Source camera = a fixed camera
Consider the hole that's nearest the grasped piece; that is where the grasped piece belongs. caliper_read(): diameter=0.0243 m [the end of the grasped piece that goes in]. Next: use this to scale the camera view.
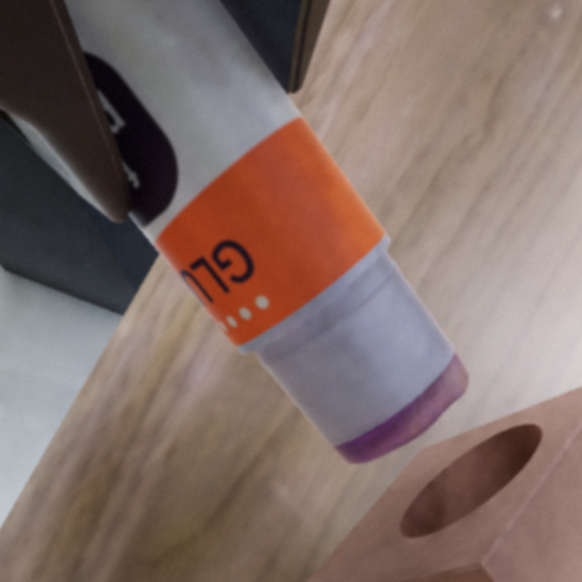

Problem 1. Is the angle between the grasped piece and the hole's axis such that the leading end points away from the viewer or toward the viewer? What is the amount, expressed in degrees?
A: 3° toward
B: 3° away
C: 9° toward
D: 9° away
B
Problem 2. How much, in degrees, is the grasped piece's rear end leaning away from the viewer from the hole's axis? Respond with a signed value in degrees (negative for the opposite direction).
-3
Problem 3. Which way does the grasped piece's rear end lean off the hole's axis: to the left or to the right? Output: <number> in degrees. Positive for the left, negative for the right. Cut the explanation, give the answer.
0
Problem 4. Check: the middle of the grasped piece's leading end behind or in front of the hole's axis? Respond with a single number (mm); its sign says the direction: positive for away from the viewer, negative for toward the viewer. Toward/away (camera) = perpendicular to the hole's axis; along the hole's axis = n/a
-0.4
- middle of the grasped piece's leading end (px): (412, 422)
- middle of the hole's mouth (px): (469, 479)
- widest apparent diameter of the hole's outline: 175 px
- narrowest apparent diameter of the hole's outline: 52 px
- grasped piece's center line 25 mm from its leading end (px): (312, 290)
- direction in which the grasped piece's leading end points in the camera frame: [0.57, 0.76, 0.31]
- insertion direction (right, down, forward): [0.59, 0.77, 0.26]
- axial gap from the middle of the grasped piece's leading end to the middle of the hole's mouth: 13.0 mm
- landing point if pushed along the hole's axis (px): (461, 486)
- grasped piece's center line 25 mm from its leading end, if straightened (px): (311, 290)
